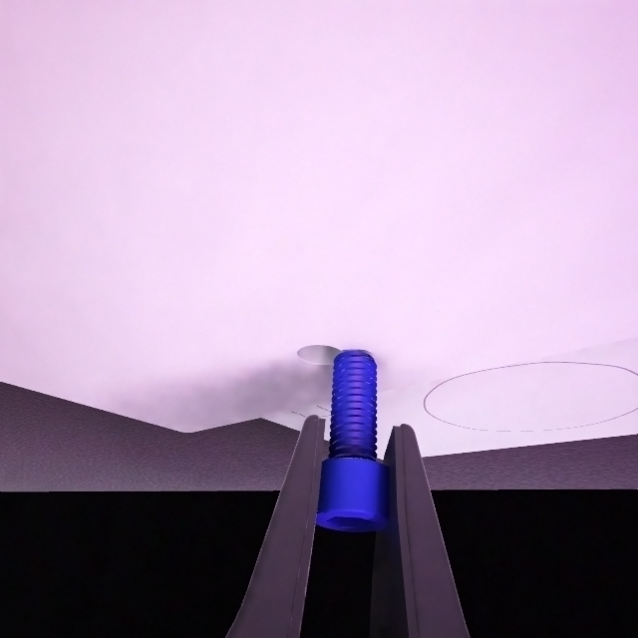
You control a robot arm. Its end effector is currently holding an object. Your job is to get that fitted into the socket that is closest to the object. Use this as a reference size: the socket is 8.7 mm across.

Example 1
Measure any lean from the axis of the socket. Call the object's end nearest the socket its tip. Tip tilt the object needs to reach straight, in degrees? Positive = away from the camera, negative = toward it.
-8°
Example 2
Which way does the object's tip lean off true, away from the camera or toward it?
Away
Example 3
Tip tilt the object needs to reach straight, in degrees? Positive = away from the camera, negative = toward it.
-8°
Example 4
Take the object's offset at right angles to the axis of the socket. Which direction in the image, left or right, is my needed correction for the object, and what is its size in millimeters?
Left, 6.4 mm
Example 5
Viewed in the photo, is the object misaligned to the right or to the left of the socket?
Right
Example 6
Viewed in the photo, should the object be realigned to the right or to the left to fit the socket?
Left
